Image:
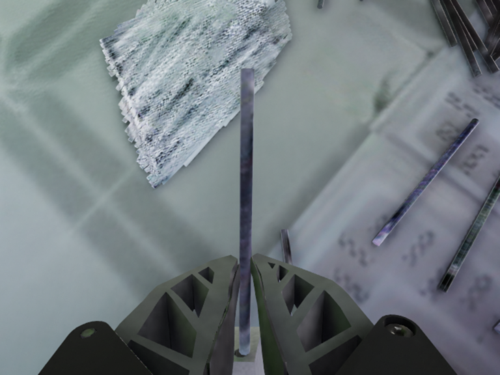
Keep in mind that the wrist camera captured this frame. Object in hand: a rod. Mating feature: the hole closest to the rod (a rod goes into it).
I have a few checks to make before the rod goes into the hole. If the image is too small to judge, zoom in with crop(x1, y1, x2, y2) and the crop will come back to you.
crop(170, 265, 280, 375)
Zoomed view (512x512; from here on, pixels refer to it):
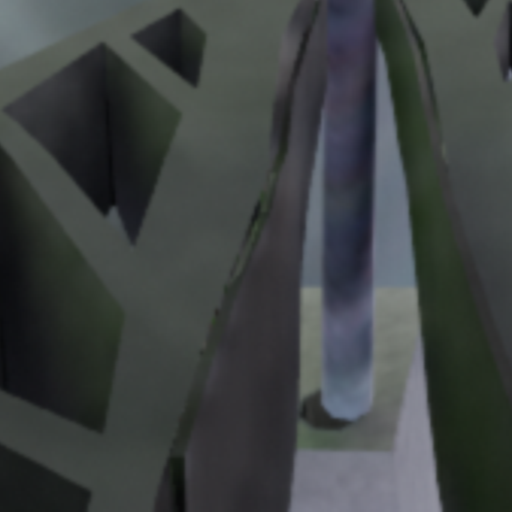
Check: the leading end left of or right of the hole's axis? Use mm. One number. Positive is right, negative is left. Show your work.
Leading end at (347, 400), hole at (333, 407)
Gap along the axis ≈ 2.6 mm
Pushed straight in, it lands at (350, 426)
Its miss has a component of 14.9 px right
Scale that way ≈ 10.87 px/mm
Offset = 14.9 / 10.87 = 1.4 mm
=> +1.4
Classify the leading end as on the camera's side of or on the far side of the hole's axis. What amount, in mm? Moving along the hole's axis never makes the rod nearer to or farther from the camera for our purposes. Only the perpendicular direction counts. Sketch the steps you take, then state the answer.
Leading end at (347, 400), hole at (333, 407)
Gap along the axis ≈ 2.6 mm
Pushed straight in, it lands at (350, 426)
Its miss has a component of 21.1 px towards the camera
Scale that way ≈ 7.03 px/mm
Offset = 21.1 / 7.03 = 3.0 mm
=> Camera's side, 3.0 mm
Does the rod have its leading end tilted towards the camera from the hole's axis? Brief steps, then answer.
If it were straight, the rod would be seen about 55° from end-on
It's seen about 46° from end-on
Its tail end leans 55 - 46 = 9° towards the camera, so its leading end points away from the camera
=> No
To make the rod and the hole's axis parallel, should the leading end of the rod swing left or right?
Right
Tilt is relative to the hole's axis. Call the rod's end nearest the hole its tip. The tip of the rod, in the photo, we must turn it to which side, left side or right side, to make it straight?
right
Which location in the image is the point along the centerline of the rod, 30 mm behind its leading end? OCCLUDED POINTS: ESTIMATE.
(350, 113)
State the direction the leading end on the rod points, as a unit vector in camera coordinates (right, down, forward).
[-0.01, 0.96, 0.28]
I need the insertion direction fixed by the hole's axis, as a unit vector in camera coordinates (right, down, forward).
[0.10, 0.99, 0.13]
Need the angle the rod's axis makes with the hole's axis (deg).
11°
